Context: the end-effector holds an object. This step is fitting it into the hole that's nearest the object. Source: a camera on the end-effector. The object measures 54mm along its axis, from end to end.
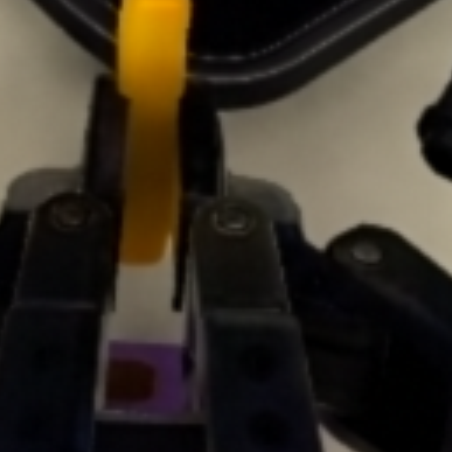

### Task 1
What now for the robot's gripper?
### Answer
Tilt the object's tail end 12° to the far side, pivoting on its leading end. Move the object 1.9 mm left and 4.7 mm to the near side. Then guide it straight in.
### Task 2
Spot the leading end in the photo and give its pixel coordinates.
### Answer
(136, 254)
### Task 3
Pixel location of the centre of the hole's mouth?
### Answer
(115, 379)
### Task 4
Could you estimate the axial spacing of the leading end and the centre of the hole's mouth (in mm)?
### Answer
20.7
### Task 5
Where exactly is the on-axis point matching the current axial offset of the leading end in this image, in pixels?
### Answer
(125, 263)
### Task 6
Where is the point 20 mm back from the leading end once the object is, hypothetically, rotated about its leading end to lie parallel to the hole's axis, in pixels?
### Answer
(145, 146)
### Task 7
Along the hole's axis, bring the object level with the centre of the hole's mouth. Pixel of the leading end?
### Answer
(127, 366)
